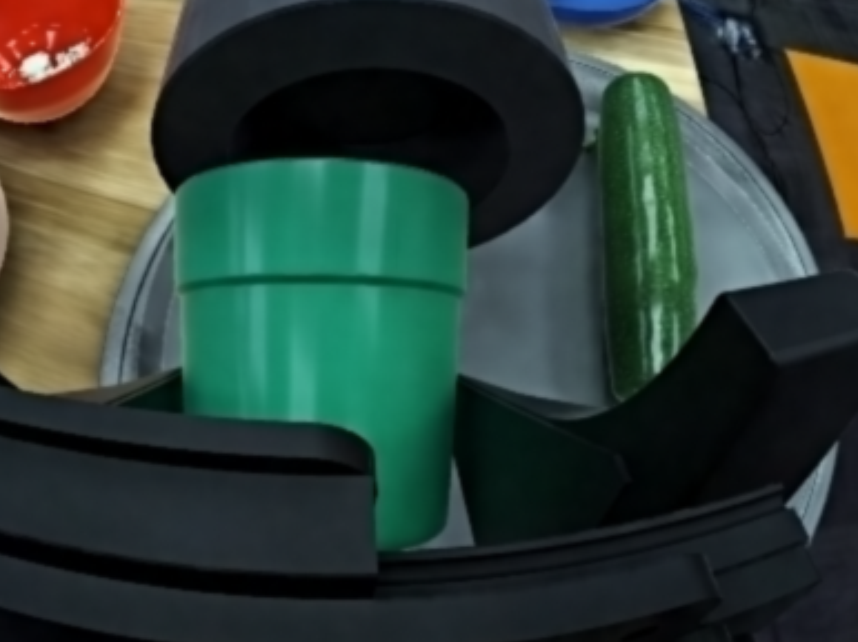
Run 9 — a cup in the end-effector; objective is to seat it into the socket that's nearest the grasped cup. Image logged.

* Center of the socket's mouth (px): (369, 167)
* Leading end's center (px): (321, 208)
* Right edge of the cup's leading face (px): (465, 205)
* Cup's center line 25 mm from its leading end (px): (320, 303)
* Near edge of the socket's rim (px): (373, 67)
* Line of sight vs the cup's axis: 73 degrees
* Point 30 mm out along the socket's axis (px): (372, 266)
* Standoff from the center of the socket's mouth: 12.0 mm
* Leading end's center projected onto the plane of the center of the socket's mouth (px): (322, 170)
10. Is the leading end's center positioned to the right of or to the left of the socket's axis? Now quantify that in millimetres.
12.7 mm left
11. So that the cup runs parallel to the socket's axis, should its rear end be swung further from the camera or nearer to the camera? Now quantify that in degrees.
16 degrees nearer
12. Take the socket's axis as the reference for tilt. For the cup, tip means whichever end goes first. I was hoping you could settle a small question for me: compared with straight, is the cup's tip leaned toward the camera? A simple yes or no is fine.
Yes
